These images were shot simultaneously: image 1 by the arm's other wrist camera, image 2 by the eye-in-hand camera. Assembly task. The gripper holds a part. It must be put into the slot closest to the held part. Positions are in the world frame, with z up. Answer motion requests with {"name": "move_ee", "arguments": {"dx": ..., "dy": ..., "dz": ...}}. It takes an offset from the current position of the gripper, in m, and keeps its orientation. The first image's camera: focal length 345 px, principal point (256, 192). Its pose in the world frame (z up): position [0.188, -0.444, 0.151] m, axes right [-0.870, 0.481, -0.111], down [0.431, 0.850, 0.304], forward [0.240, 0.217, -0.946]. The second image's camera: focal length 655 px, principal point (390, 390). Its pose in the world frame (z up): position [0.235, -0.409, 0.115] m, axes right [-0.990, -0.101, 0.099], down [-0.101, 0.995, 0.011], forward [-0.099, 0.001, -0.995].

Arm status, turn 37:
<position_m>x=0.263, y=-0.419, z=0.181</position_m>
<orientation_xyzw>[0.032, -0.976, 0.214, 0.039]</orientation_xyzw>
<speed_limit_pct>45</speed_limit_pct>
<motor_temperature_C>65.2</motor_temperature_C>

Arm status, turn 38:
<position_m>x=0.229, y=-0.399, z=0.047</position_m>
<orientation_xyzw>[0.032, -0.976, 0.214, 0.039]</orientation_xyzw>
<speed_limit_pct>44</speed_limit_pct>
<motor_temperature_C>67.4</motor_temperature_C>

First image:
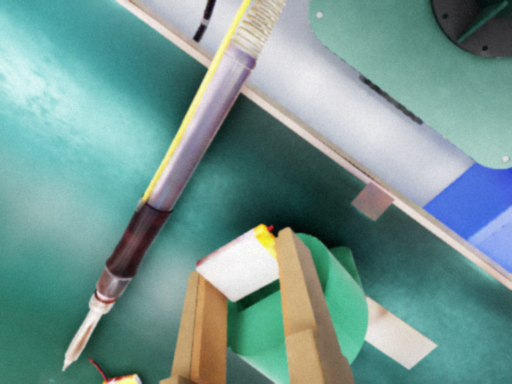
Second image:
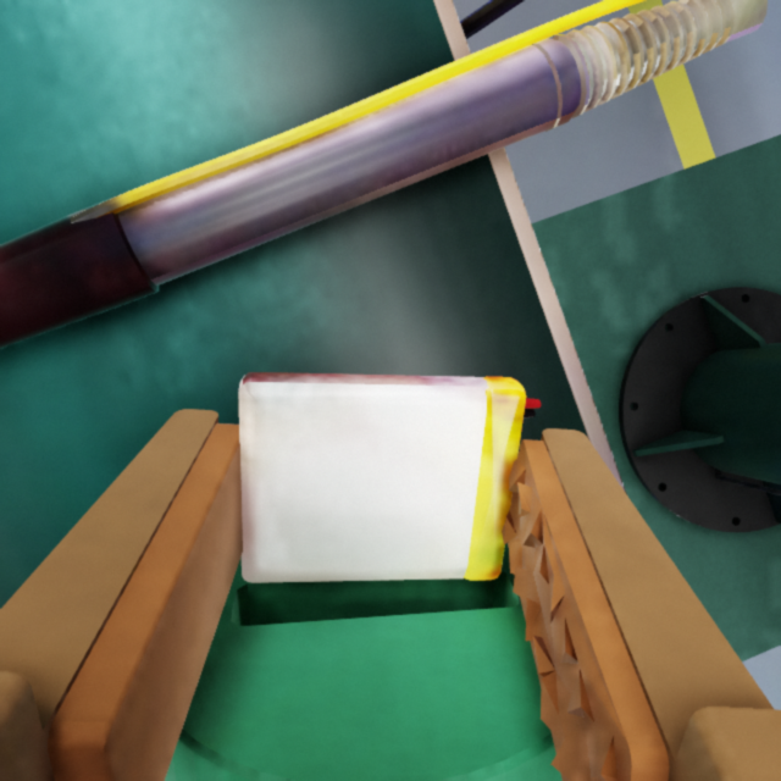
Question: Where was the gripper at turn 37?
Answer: x=0.263, y=-0.419, z=0.181
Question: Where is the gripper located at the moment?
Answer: x=0.229, y=-0.399, z=0.047
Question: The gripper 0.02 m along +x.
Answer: {"name": "move_ee", "arguments": {"dx": 0.020, "dy": 0.000, "dz": 0.000}}
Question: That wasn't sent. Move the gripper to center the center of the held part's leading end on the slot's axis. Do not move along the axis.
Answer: {"name": "move_ee", "arguments": {"dx": 0.000, "dy": 0.000, "dz": 0.000}}
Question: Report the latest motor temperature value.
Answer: 67.4 C
